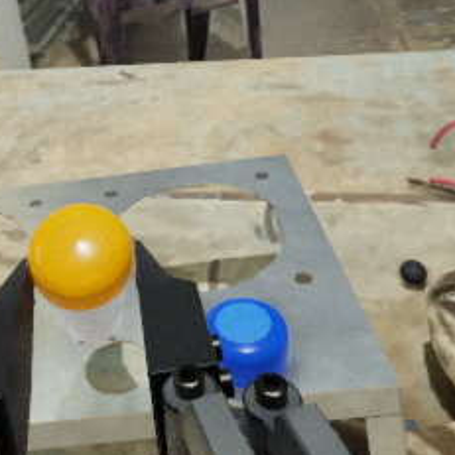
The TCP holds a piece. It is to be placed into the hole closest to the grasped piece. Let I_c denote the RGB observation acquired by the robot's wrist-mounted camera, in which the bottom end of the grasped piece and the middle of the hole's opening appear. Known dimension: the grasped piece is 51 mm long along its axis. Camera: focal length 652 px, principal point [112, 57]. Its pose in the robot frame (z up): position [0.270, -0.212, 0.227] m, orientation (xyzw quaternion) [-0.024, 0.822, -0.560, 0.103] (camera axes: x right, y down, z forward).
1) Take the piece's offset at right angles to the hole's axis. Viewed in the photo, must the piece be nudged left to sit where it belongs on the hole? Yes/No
No
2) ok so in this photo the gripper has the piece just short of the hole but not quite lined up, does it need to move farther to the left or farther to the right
farther to the right
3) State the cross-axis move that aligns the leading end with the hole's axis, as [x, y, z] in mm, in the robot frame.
[-4.0, -1.6, 0.0]
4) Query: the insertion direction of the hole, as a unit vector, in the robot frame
[0.00, 0.00, -1.00]
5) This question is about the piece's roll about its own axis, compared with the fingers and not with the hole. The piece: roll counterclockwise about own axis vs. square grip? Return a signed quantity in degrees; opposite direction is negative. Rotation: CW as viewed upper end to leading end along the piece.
-2
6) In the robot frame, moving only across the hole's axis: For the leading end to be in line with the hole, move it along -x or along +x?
-x
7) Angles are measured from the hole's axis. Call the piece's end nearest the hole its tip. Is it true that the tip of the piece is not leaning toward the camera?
Yes
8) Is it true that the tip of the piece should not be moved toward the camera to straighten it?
No
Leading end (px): [96, 325]
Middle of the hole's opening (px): [118, 366]
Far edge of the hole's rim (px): [113, 341]
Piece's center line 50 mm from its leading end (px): [78, 242]
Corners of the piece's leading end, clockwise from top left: [73, 310], [116, 304], [120, 341], [75, 346]
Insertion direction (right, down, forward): [0.14, 0.92, 0.35]
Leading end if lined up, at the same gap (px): [109, 321]
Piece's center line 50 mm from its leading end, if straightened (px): [69, 187]
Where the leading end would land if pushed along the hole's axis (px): [105, 370]
